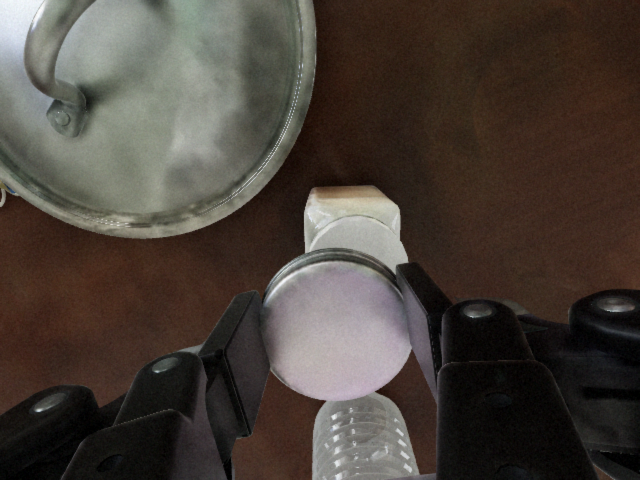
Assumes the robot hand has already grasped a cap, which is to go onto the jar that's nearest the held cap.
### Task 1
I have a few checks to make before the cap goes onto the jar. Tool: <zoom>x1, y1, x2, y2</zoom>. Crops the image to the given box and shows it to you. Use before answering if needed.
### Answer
<zoom>140, 170, 440, 470</zoom>
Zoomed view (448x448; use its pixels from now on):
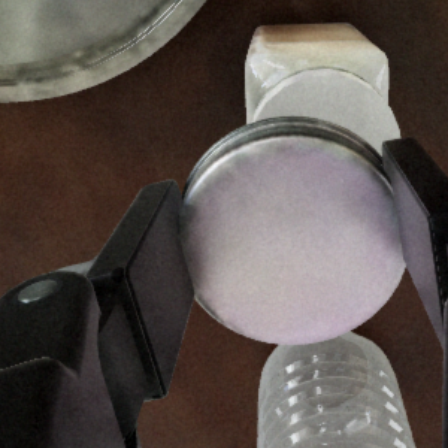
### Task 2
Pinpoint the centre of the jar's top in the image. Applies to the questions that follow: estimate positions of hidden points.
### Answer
(325, 150)
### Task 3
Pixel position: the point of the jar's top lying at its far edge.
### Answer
(336, 219)
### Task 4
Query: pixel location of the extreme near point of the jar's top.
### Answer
(313, 75)
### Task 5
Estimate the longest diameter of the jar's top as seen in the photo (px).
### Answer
153
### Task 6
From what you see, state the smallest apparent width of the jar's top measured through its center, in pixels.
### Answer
144
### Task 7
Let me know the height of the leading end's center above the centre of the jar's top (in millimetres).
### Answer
32.8
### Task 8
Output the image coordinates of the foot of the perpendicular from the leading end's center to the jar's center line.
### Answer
(339, 203)
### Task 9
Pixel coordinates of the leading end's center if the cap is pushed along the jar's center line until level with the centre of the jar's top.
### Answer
(286, 164)
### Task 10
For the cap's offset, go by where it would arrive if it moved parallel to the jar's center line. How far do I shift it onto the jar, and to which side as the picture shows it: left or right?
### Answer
10.2 mm to the right
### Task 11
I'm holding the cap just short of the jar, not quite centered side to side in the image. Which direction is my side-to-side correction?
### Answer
Rightward.
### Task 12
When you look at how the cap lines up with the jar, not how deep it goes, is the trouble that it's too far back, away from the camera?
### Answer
Yes
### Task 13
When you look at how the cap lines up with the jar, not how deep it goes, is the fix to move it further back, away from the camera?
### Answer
No
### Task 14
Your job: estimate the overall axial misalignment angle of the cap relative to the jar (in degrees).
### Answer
1.5
